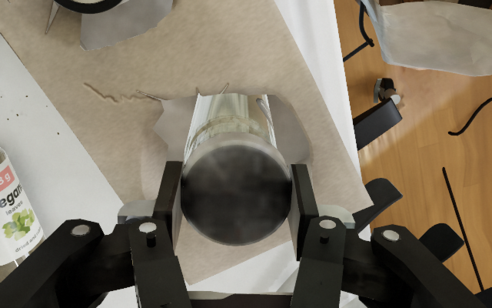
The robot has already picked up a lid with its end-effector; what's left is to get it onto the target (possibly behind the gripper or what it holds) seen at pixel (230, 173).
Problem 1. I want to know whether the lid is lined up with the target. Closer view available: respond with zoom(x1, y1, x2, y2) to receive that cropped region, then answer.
zoom(160, 70, 370, 280)
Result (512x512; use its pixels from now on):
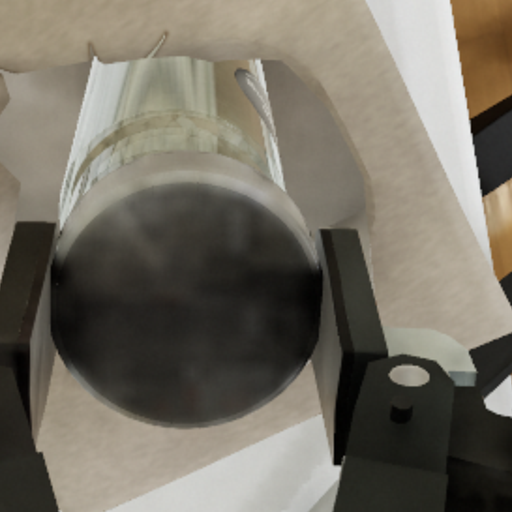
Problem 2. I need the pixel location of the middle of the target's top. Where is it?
(173, 250)
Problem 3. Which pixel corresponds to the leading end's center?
(185, 277)
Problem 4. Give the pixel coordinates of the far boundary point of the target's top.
(171, 344)
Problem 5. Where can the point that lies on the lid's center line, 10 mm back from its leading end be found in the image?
(186, 300)
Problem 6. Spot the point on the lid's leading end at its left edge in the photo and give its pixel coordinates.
(52, 275)
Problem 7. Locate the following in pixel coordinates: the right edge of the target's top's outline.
(283, 252)
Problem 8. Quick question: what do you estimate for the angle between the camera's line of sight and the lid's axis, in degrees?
22°
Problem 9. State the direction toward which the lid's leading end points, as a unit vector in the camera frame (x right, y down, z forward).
[-0.03, -0.31, 0.95]
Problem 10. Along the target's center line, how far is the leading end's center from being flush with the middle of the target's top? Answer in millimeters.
10.2 mm
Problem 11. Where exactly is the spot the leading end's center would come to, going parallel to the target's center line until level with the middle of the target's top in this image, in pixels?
(185, 249)
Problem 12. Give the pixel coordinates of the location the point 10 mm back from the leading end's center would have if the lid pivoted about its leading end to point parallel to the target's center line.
(185, 307)
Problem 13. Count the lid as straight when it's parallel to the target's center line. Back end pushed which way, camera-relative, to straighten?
Away from the camera.
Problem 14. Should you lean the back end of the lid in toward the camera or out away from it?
away
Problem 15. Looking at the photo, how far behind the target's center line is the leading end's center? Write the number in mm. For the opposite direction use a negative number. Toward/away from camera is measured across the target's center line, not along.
-0.4
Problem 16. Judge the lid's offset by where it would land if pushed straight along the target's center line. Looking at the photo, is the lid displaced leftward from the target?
No
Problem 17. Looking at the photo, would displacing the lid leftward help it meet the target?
Yes
